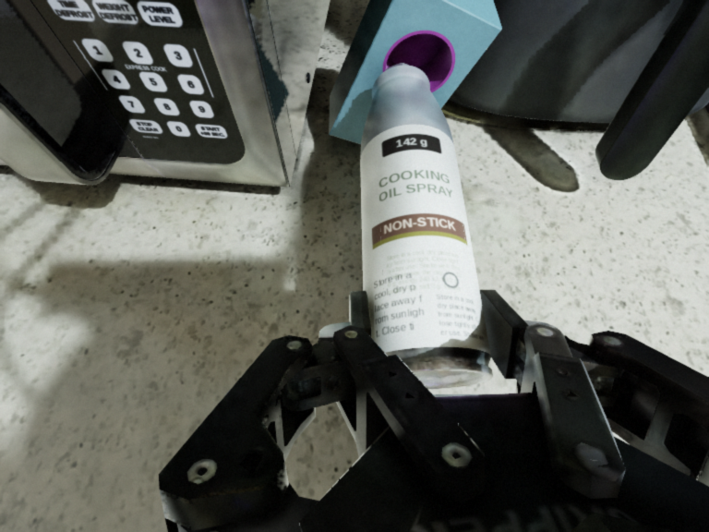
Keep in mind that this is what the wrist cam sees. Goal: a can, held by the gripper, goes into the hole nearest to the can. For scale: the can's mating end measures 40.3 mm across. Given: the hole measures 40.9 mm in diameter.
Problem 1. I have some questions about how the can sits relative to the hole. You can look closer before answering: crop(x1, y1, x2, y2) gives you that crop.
crop(240, 0, 580, 340)
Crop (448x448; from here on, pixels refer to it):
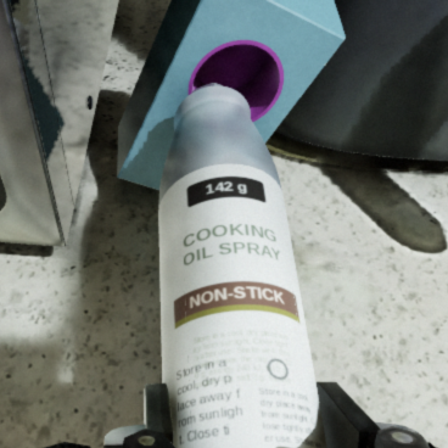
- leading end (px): [210, 106]
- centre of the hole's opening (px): [235, 88]
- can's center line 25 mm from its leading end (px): [214, 142]
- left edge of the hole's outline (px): [192, 97]
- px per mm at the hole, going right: 2.2
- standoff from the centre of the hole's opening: 2.8 mm
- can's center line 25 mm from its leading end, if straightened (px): [214, 142]
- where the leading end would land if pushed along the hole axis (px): [210, 102]
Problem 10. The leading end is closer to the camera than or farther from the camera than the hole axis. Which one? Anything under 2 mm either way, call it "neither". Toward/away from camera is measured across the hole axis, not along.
farther
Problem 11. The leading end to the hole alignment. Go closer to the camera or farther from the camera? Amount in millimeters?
4.7 mm closer
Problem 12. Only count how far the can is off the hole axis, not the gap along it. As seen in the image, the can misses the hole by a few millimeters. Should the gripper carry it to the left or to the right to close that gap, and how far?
To the right, 12.7 mm
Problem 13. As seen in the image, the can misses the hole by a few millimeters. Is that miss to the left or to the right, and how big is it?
To the left, 12.7 mm
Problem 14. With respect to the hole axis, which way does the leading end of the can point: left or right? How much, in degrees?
0 deg
